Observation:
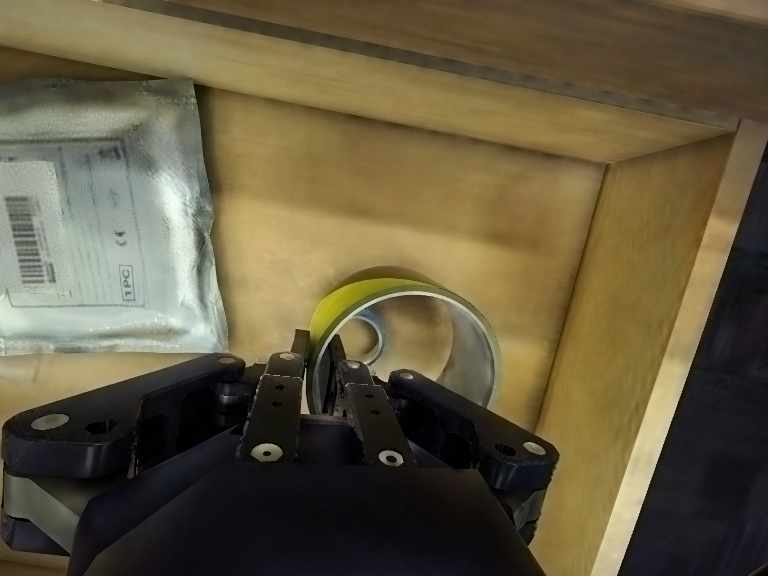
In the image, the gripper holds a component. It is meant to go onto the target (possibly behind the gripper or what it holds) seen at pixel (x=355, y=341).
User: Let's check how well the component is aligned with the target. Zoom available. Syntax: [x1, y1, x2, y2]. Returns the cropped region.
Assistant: [290, 260, 500, 470]
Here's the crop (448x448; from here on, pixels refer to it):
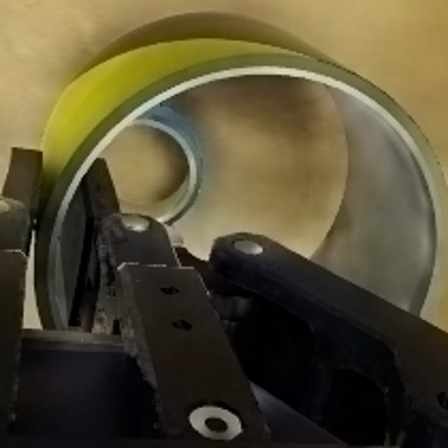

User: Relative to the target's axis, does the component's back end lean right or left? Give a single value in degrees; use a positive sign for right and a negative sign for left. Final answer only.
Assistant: 10

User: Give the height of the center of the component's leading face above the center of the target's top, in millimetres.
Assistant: 9.6

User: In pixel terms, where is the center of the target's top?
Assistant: [139, 173]

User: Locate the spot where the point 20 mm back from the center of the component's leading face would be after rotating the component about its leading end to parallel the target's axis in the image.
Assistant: [206, 202]

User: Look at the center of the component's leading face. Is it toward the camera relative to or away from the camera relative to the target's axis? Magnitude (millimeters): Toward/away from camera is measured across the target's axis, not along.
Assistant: 4.7 mm toward

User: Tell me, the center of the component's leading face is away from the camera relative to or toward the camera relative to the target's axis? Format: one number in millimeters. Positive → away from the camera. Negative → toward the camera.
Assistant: -4.7

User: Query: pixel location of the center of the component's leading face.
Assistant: [205, 174]

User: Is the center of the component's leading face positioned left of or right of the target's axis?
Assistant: right

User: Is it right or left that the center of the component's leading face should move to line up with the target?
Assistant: left

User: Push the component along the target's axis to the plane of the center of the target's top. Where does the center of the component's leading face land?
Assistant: [204, 163]

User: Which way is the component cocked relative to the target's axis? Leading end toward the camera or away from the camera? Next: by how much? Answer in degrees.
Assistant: 0°

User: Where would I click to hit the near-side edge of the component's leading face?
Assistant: [221, 11]
